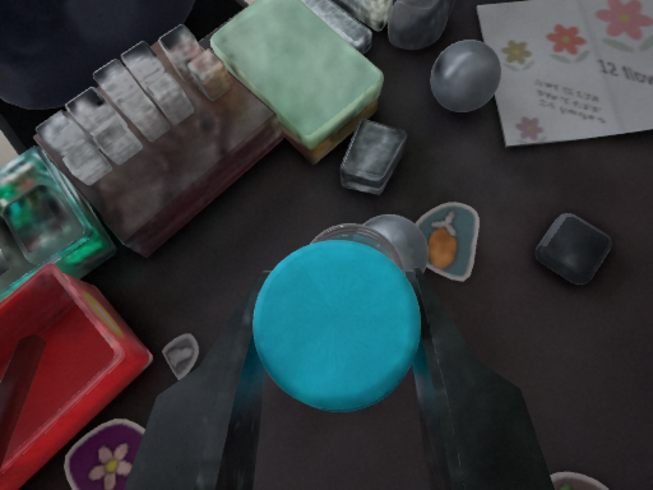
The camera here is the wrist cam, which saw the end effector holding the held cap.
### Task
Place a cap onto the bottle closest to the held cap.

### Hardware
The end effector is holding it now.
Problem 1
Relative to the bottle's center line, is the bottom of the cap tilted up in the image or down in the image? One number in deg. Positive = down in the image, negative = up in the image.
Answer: 0

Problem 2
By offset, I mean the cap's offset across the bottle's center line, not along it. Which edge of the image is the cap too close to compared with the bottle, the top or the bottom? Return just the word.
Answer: bottom

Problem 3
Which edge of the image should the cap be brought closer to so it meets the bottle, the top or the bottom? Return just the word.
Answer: top

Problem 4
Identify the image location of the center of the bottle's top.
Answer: (349, 269)

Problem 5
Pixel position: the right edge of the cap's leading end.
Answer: (416, 329)

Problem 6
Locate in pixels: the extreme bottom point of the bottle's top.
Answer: (350, 320)

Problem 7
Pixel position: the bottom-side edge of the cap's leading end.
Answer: (340, 411)

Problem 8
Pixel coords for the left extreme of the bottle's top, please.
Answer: (299, 270)

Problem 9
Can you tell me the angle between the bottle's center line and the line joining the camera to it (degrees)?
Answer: 14°

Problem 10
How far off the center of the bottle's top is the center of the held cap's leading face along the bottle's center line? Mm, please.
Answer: Unclear from nearly end-on: roughly 6 to 17 mm. A side view would help.

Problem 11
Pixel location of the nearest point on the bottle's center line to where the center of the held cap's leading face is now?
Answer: (349, 259)

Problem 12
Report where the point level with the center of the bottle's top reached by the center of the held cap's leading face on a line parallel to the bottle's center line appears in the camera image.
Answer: (341, 334)
